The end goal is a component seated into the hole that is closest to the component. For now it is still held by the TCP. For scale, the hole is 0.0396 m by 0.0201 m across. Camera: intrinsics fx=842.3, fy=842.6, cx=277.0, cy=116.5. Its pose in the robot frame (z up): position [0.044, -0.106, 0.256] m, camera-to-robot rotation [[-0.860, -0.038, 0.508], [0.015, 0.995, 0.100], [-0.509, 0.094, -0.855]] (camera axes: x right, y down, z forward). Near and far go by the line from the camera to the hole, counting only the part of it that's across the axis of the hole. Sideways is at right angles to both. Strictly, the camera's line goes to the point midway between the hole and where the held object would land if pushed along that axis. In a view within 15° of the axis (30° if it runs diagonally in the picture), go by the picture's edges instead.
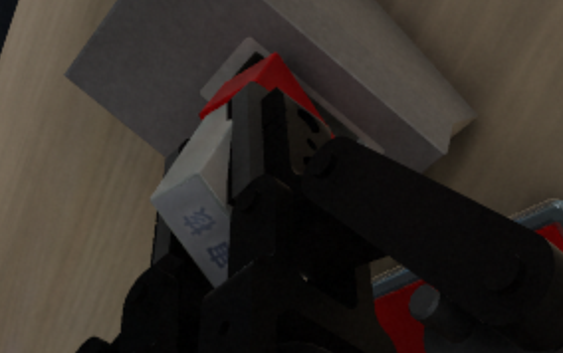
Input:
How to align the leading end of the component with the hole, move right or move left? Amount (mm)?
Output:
Left, 0.2 mm
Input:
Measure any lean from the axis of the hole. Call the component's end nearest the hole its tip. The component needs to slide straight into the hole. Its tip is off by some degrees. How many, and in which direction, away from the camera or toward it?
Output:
7.8 degrees, away from the camera.
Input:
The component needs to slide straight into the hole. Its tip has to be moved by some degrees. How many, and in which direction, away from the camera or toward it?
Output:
7.8 degrees, toward the camera.
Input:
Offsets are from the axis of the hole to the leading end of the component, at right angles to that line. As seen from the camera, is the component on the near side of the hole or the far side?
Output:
near
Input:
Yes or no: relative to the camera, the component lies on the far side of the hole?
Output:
No
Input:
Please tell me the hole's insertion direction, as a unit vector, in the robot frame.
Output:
[0.21, -0.39, -0.90]
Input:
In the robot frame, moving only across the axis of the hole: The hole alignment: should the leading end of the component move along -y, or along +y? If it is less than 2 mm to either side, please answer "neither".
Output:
neither
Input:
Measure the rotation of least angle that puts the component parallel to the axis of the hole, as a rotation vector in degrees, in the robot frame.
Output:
[-6, 4, -3]
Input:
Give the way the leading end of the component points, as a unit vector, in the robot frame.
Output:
[0.29, -0.28, -0.92]
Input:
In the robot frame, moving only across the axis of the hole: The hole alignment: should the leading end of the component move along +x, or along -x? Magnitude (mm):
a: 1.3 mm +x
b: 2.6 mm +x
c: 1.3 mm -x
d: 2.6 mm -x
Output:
a
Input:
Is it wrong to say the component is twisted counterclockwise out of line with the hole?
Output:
Yes
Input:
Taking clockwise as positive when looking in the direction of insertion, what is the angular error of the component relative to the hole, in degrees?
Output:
15.8°
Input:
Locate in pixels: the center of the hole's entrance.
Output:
(290, 121)
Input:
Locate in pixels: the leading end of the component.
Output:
(289, 125)
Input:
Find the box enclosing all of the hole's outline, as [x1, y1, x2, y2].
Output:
[214, 50, 369, 188]
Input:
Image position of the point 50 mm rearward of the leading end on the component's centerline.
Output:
(240, 215)
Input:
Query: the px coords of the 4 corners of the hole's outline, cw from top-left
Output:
(256, 50), (369, 146), (323, 188), (214, 97)
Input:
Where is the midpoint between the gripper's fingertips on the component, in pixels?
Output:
(241, 158)
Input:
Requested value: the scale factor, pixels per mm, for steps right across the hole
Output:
3.7
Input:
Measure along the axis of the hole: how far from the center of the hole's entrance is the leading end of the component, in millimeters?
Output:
5.1 mm
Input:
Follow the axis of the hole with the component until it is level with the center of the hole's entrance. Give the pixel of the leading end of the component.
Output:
(294, 116)
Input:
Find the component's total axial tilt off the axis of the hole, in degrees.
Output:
7.9°
